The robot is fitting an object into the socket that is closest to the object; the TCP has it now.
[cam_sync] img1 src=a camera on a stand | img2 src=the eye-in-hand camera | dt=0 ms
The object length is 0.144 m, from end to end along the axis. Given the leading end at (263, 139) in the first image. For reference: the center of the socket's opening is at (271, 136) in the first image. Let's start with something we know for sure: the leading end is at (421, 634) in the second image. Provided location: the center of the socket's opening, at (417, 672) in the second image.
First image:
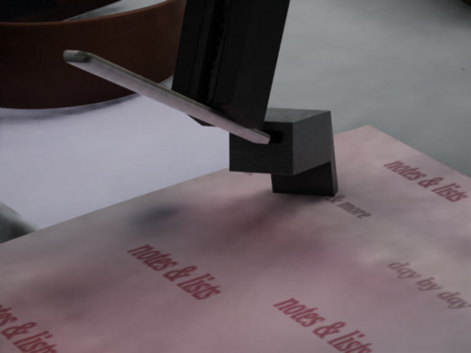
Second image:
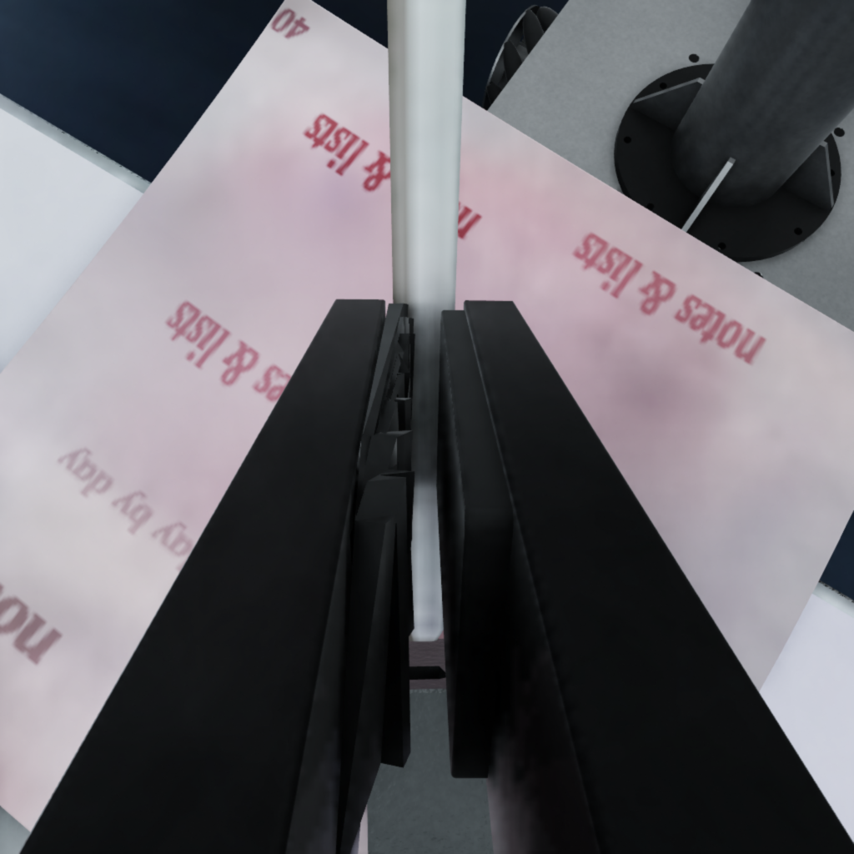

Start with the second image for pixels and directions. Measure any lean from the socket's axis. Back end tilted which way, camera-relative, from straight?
Toward the camera.
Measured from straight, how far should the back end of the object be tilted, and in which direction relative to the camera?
17°, away from the camera
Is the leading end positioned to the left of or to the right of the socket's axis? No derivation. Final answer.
Right
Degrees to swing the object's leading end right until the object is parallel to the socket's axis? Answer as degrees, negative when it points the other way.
1
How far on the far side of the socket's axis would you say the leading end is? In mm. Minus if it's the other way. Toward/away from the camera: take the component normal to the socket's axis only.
0.2
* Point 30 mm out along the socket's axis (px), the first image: (238, 147)
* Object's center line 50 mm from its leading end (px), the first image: (205, 114)
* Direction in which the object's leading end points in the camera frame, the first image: [0.40, 0.15, 0.90]
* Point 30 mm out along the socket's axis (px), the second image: (415, 495)
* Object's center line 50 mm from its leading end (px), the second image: (423, 340)
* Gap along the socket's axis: 6.4 mm
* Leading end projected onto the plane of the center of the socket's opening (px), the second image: (421, 672)
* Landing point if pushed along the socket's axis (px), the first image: (270, 137)
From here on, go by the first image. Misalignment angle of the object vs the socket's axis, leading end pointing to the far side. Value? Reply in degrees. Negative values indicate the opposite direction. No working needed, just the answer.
5
